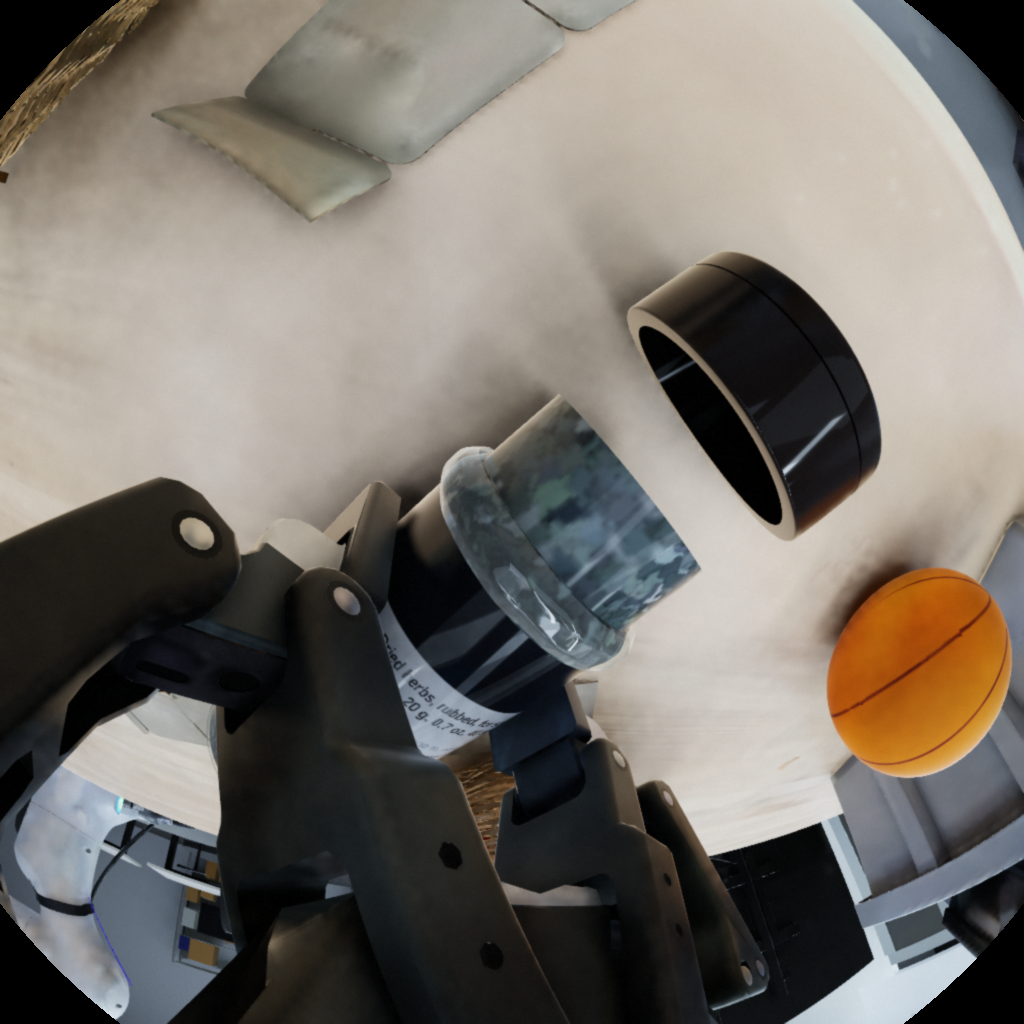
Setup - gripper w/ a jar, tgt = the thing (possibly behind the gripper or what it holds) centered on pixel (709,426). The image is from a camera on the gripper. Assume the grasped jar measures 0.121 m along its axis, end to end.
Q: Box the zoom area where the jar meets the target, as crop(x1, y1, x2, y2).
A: crop(310, 200, 860, 750)
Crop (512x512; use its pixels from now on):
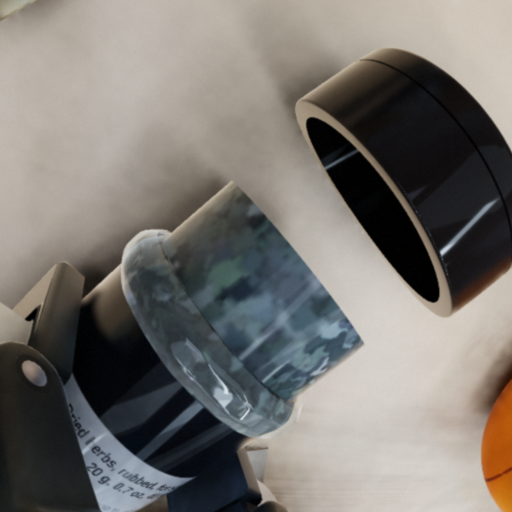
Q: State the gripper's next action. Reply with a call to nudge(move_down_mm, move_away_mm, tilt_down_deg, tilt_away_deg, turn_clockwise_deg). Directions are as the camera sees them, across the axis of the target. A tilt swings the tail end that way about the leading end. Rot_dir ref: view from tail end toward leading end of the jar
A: nudge(-0.1, -1.8, -4, 3, 0)
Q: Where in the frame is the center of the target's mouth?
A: (371, 210)
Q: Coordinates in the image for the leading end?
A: (299, 262)
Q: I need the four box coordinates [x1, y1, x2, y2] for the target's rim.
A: [306, 116, 439, 301]
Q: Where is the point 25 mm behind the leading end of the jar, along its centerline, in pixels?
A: (203, 339)
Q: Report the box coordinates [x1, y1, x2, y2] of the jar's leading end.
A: [232, 181, 364, 345]
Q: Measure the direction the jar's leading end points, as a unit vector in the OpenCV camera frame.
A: [0.75, -0.63, -0.22]
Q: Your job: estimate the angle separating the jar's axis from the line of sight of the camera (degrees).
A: 88
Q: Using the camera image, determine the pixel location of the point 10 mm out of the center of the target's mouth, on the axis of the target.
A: (330, 240)
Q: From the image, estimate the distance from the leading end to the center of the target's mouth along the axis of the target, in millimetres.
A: 17
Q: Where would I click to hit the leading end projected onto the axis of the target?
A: (299, 262)
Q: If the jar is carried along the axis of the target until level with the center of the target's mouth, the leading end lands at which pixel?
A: (370, 211)
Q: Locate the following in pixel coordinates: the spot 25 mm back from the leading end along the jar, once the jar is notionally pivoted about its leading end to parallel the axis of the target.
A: (199, 331)
